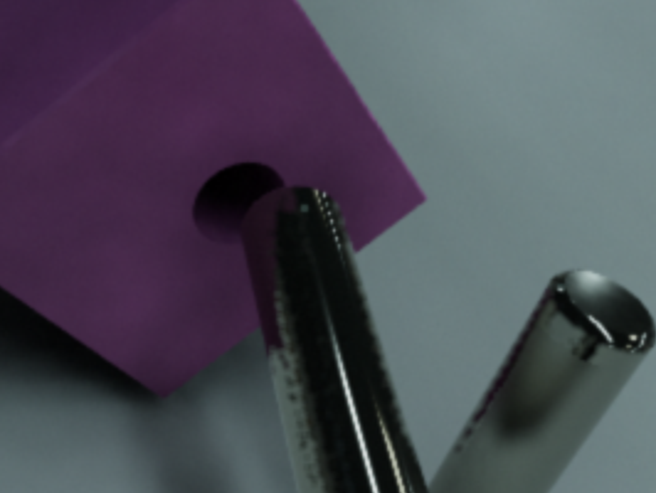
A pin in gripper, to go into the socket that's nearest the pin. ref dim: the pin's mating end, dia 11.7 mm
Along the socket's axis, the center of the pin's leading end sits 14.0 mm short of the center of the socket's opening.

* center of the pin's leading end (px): [290, 221]
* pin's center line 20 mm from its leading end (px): [325, 351]
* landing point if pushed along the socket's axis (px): [246, 151]
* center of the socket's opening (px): [240, 204]
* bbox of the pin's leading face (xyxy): [239, 180, 341, 260]
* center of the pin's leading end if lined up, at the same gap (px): [282, 275]

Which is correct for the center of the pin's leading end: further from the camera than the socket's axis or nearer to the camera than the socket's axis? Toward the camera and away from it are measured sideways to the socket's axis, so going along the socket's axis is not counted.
nearer

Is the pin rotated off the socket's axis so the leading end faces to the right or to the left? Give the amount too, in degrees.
12 deg right

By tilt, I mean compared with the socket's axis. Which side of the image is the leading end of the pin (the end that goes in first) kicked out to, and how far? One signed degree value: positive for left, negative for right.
-12°
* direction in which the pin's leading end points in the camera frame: [-0.25, -0.79, 0.56]
